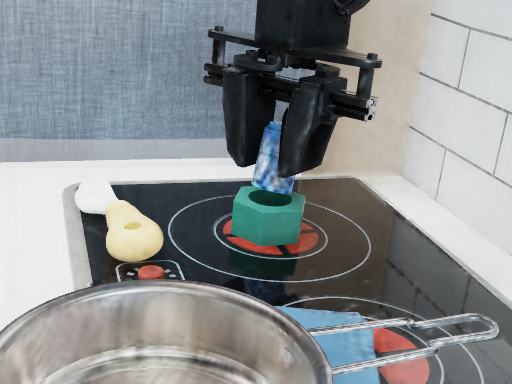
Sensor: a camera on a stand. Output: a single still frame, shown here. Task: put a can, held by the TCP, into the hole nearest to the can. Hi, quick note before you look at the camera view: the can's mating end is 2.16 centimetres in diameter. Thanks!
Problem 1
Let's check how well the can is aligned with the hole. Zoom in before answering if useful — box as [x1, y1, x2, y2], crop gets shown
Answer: [220, 140, 320, 240]
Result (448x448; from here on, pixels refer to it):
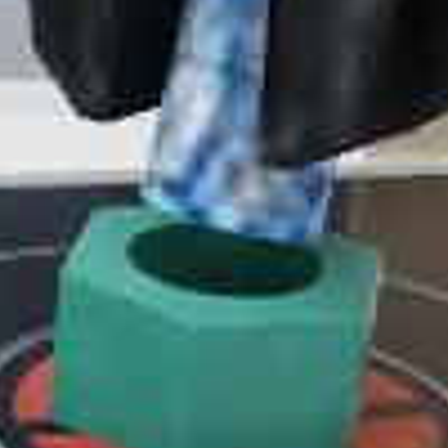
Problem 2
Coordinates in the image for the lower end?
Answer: (228, 219)
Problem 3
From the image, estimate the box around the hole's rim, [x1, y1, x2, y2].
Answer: [126, 222, 323, 297]
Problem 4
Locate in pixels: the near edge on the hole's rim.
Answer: (221, 296)
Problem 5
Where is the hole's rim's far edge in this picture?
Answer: (229, 223)
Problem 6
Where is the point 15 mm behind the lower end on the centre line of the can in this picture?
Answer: (258, 95)
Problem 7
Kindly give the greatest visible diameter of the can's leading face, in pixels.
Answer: 184 px
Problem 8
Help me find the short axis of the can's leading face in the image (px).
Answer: 23 px
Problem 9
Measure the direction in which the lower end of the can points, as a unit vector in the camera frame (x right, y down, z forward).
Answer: [-0.24, 0.96, 0.14]
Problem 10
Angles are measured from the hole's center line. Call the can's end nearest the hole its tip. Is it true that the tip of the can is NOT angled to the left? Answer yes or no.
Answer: no
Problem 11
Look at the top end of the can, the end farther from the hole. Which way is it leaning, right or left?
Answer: Right
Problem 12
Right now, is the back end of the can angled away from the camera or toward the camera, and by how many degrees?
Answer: Away from the camera, 14 degrees
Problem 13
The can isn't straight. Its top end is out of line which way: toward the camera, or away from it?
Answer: away
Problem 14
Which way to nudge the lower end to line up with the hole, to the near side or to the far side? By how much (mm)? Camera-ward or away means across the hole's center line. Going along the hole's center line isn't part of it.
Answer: 0.0 mm
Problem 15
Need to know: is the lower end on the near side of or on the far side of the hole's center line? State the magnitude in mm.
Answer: 0.0 mm
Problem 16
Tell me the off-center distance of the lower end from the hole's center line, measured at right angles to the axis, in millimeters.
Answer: 0.2 mm
